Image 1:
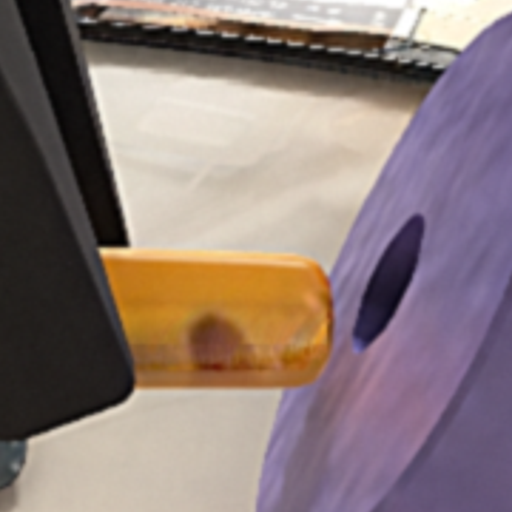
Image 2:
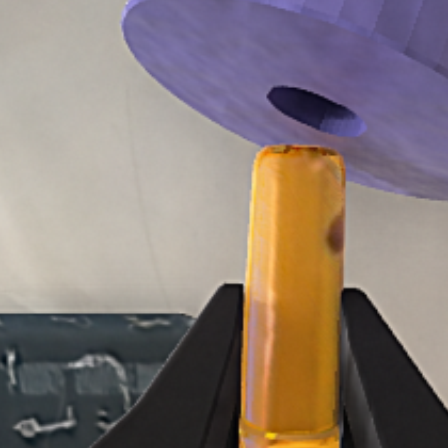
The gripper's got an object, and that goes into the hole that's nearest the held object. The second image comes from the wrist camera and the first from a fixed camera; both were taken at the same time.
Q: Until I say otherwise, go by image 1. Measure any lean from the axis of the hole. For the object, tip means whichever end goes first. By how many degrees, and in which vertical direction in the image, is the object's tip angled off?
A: 23° up
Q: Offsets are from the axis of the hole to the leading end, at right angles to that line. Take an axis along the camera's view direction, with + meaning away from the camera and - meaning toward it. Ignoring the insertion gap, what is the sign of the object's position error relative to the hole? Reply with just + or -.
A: +
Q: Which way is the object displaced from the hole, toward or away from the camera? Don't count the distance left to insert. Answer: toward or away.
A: away
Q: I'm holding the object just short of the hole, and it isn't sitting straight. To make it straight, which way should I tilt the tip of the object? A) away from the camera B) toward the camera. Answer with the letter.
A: B
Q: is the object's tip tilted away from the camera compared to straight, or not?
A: yes
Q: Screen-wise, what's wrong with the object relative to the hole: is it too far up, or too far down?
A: It's too far down on the screen.
